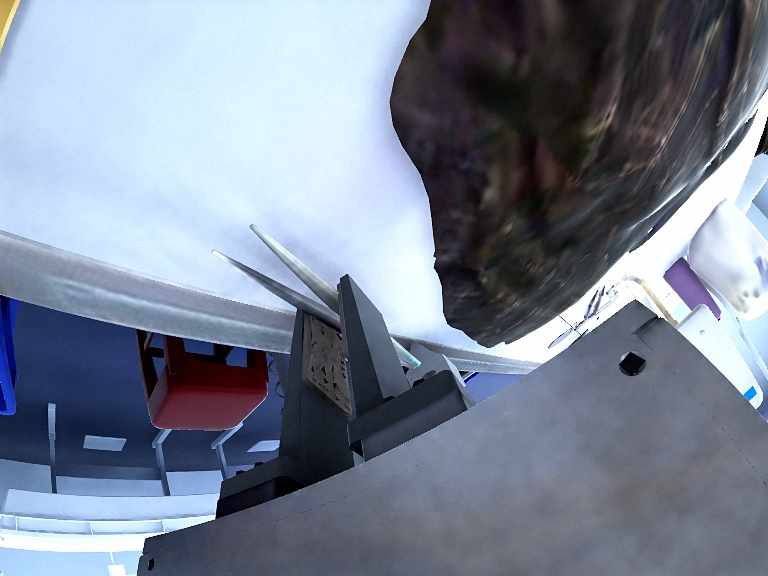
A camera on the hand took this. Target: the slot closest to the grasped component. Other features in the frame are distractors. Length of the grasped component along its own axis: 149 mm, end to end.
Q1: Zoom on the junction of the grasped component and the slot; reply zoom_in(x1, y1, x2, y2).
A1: zoom_in(350, 320, 450, 420)
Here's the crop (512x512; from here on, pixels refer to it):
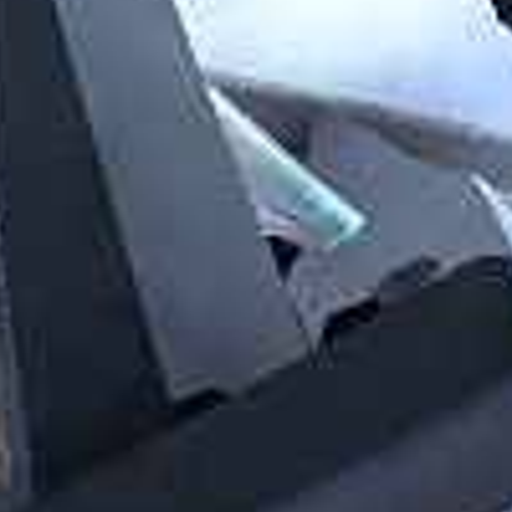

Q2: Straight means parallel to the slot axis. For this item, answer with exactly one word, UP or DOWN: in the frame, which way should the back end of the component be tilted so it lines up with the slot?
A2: DOWN

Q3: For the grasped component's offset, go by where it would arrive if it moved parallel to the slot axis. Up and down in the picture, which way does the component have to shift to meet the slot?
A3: Down

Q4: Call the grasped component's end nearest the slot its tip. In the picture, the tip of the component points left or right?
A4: right

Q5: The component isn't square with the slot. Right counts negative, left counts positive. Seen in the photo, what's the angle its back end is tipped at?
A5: 3.5°

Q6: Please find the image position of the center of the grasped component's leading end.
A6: (338, 236)

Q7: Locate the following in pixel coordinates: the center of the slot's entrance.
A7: (403, 281)

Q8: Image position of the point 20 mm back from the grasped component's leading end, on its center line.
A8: (271, 193)

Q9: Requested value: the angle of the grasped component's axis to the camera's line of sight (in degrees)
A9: 26.3°

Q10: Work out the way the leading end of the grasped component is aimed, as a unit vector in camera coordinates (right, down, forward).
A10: [0.45, 0.43, 0.79]

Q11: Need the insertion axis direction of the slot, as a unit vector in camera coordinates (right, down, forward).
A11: [0.39, 0.40, 0.83]

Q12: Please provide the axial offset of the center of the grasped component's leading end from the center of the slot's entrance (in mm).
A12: 24.3 mm

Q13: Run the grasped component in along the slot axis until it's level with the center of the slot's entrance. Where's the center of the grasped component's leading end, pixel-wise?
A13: (394, 274)

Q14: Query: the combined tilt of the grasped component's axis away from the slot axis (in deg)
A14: 4.3°
